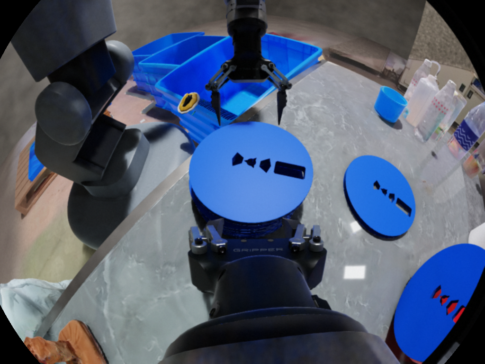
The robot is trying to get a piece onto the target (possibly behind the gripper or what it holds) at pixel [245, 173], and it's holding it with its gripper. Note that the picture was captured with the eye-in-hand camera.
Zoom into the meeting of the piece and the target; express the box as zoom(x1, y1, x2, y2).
zoom(150, 100, 380, 330)
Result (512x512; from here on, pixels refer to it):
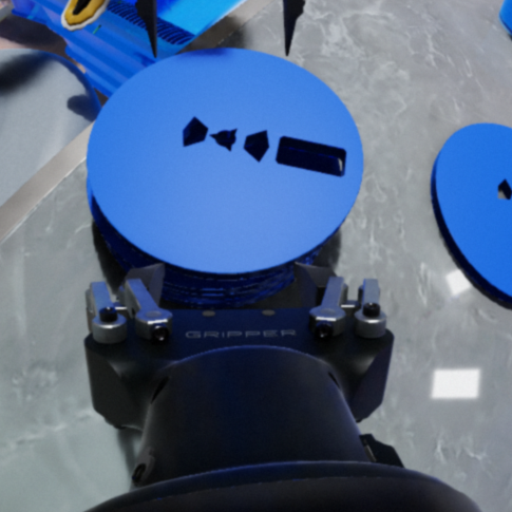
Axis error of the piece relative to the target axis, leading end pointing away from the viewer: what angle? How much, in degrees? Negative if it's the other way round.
1
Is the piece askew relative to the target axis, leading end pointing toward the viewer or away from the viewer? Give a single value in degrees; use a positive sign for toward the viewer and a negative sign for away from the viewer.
-1
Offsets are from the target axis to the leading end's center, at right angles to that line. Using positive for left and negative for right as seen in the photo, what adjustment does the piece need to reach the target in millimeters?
+8.0 mm
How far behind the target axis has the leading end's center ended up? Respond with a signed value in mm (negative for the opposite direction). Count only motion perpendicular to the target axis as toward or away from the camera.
0.1
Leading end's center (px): [225, 149]
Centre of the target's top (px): [213, 164]
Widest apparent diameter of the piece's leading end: 267 px
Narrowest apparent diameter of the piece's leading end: 221 px
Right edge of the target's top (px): [340, 163]
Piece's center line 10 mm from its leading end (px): [225, 139]
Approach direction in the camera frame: [0.03, 0.54, 0.84]
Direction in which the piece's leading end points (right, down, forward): [0.03, 0.53, 0.85]
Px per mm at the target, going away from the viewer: 1.2
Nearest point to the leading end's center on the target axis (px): [212, 149]
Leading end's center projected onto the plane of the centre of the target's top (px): [225, 164]
